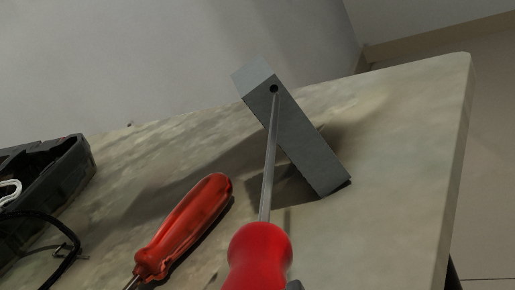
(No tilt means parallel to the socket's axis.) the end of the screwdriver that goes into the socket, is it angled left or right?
right
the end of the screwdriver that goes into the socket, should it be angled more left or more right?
left
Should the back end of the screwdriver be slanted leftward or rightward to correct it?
It should be slanted rightward.
